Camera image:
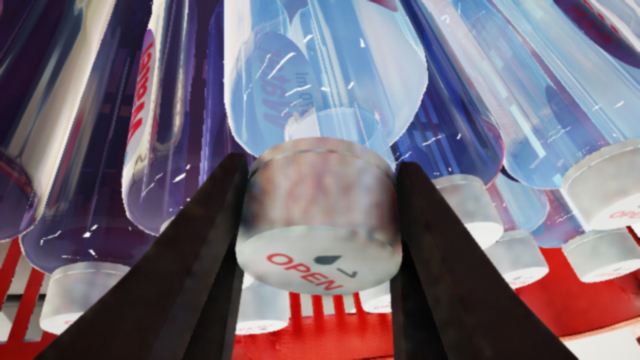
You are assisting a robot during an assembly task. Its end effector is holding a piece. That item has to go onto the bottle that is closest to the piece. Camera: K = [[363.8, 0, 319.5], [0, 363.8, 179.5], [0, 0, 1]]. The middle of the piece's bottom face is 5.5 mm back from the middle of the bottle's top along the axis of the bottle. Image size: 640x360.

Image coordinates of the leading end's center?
[321, 186]

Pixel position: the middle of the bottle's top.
[344, 183]

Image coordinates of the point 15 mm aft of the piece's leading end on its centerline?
[319, 247]

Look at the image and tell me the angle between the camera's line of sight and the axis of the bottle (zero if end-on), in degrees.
56°

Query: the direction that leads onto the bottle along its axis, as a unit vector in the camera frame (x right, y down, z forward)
[-0.15, -0.81, 0.57]

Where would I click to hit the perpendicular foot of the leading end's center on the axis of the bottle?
[348, 202]

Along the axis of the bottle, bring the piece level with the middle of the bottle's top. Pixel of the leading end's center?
[318, 166]

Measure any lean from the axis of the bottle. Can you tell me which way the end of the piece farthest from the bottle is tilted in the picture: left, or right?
Left

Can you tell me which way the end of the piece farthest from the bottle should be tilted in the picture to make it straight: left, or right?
Right

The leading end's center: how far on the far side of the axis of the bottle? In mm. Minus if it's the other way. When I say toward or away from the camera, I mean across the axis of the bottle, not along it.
-9.4

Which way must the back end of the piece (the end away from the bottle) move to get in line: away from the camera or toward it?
Away from the camera

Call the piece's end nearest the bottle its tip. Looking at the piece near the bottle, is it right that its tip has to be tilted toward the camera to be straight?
Yes

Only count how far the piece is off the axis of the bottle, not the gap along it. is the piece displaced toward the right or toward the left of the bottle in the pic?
toward the left
